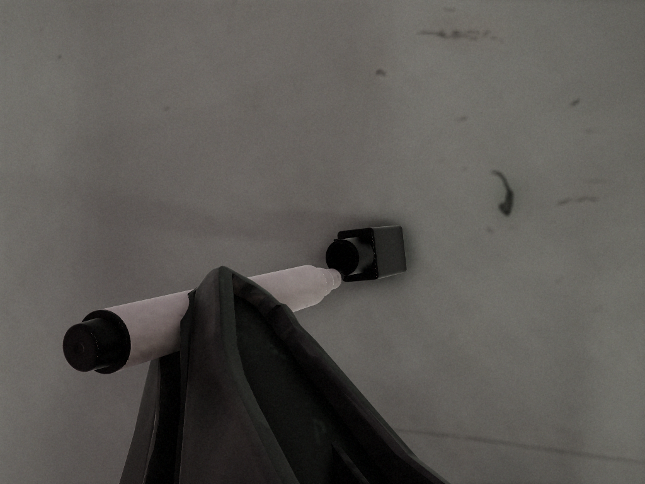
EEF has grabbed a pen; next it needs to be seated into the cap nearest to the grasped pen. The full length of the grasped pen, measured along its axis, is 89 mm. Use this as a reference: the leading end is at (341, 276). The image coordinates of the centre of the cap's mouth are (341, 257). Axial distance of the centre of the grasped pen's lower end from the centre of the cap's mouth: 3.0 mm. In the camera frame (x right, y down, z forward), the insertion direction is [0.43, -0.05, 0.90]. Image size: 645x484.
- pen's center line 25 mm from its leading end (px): (294, 289)
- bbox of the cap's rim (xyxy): [328, 243, 355, 272]
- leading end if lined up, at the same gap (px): (336, 258)
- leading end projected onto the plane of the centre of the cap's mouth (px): (346, 275)
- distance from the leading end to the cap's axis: 4 mm
